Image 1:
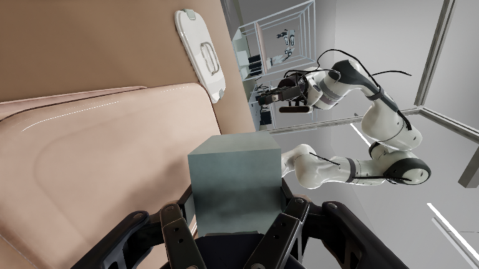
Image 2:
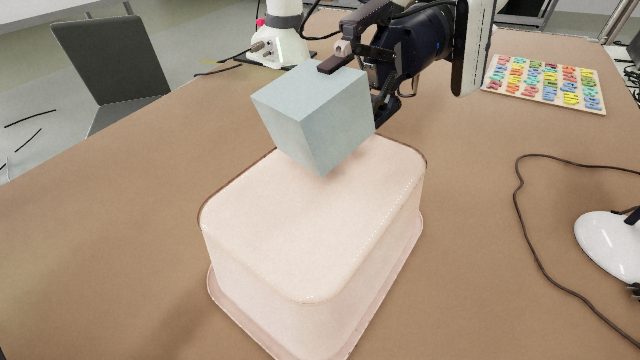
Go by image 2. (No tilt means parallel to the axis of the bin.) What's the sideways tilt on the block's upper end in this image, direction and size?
Left, 14.6°

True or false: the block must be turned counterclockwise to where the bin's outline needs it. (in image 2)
True

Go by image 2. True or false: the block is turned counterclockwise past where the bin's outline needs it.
False

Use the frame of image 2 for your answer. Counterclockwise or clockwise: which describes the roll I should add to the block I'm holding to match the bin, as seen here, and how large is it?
Counterclockwise, 12.3°.

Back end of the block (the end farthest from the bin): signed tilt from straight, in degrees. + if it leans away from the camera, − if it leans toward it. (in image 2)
-3.8°

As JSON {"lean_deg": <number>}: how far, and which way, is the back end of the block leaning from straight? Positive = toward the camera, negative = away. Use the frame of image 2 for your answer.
{"lean_deg": 3.8}

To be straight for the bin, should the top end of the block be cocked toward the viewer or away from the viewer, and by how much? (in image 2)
Away from the viewer, 3.8°

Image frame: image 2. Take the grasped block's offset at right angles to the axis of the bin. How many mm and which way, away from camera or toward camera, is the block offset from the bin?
32 mm away from the camera.

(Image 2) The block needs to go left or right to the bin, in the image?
Left
